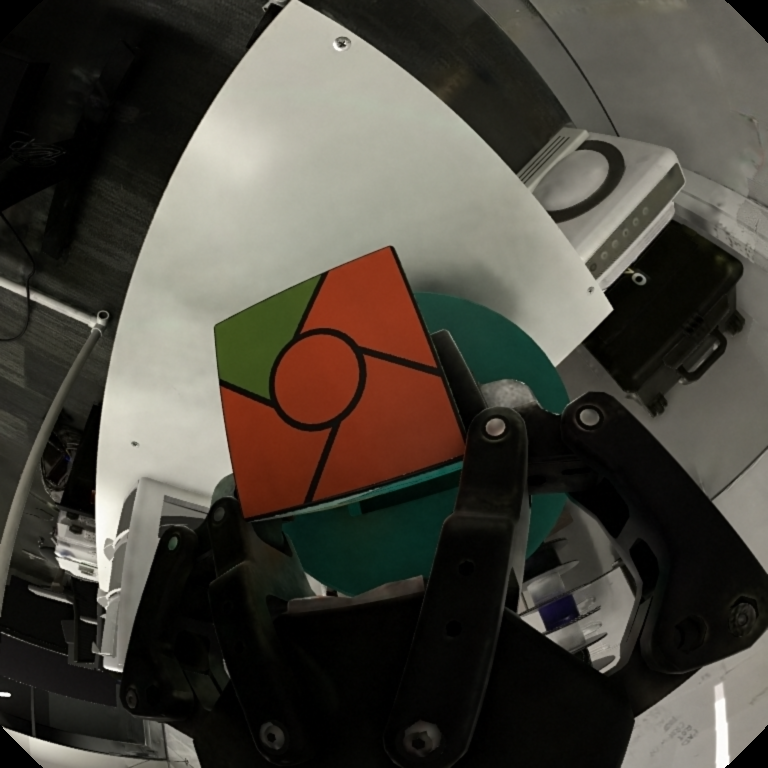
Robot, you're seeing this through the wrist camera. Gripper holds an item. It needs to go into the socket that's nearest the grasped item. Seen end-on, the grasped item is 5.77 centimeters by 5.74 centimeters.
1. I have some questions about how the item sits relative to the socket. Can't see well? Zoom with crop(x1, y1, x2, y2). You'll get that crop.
crop(280, 210, 620, 550)
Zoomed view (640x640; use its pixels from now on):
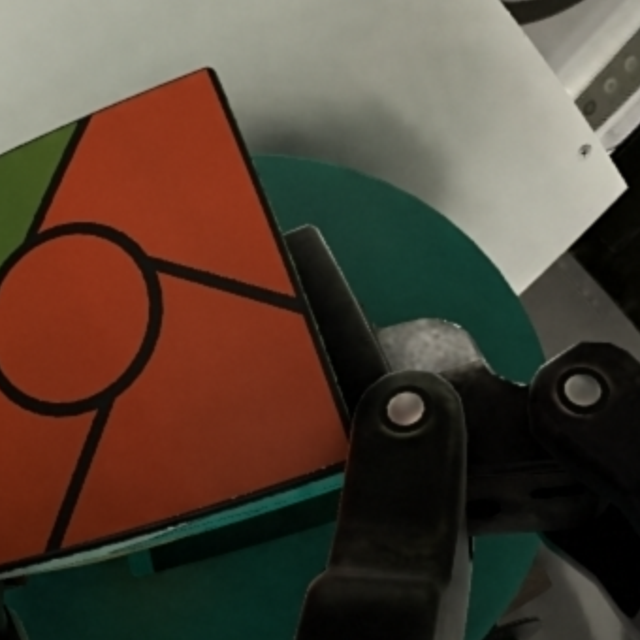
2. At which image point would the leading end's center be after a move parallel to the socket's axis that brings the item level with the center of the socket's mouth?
(188,410)
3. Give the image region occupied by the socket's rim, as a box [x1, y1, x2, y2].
[78, 253, 420, 577]
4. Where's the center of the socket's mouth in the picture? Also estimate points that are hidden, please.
(238,403)
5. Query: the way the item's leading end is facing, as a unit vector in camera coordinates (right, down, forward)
[0.23, 0.26, 0.94]
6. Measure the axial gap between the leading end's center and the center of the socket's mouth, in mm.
10.7
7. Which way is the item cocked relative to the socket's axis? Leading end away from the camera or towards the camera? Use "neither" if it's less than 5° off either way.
Away
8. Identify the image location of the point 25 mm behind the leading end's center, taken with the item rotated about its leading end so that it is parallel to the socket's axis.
(160,338)
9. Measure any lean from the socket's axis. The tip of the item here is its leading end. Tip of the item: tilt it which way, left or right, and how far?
9° to the left
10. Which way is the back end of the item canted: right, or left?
It's canted left.
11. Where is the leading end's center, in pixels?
(181,392)
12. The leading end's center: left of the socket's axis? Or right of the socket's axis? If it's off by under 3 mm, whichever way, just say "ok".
Left
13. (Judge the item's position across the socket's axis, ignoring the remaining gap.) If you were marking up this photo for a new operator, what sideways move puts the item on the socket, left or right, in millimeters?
Right, 11.0 mm
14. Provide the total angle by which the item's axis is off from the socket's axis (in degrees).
14
